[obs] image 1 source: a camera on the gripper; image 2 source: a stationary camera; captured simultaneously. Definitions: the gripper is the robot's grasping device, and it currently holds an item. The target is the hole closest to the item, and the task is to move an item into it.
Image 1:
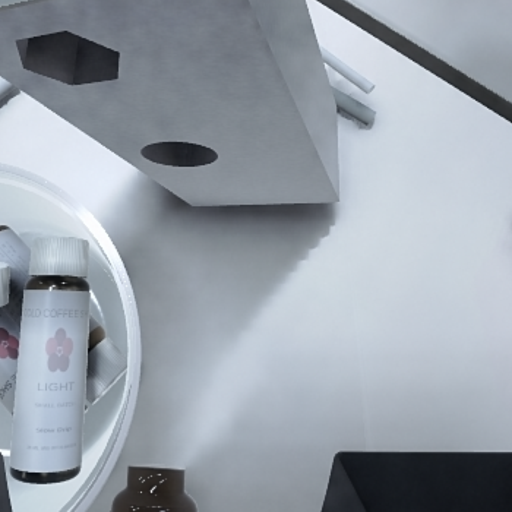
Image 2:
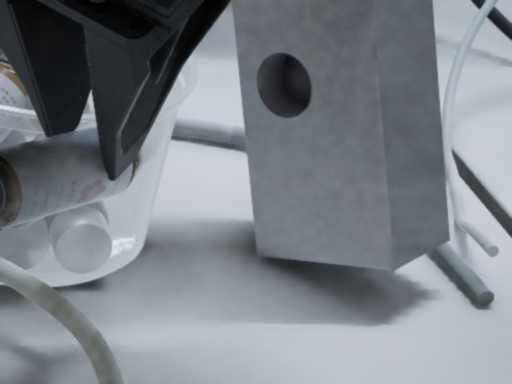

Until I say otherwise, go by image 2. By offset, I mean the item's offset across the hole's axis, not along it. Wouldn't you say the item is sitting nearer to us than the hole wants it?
No
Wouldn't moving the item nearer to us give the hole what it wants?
Yes
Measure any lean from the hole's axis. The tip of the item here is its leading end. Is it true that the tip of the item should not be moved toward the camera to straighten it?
No
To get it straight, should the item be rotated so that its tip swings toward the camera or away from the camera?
Toward the camera
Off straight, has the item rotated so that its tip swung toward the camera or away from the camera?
Away from the camera
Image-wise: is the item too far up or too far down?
Too far down
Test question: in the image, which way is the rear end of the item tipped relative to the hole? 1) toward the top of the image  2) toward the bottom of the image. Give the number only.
1
